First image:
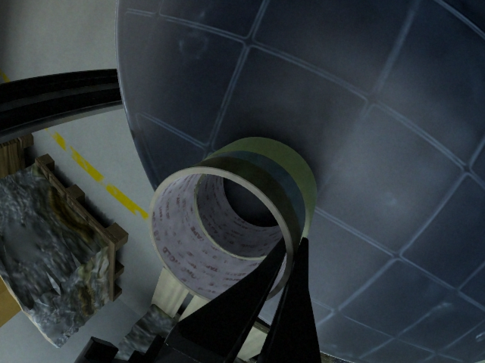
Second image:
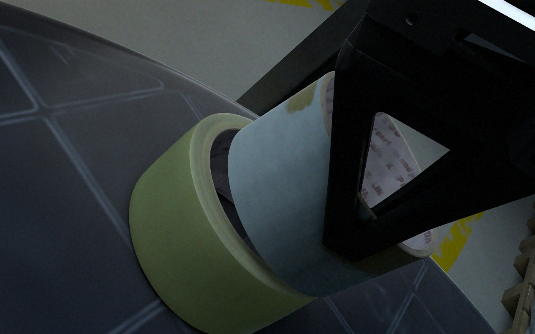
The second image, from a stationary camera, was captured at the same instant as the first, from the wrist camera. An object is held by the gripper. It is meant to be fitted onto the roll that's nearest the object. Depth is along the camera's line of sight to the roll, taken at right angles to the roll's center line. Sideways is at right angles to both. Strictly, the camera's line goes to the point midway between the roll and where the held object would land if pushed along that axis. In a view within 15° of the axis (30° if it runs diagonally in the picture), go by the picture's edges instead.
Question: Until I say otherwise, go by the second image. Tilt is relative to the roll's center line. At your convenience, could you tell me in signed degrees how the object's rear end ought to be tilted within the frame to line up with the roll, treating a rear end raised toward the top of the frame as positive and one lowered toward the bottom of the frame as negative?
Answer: +6.3°
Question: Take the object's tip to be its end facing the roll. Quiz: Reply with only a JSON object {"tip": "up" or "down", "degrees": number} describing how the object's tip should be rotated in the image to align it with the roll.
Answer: {"tip": "down", "degrees": 6.3}
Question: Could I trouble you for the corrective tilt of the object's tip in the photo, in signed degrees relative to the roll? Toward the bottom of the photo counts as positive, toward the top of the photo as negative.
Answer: +6.3°
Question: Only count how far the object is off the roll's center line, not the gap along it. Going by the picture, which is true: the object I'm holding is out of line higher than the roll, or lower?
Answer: lower
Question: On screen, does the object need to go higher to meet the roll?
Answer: Yes
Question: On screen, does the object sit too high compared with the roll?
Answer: No
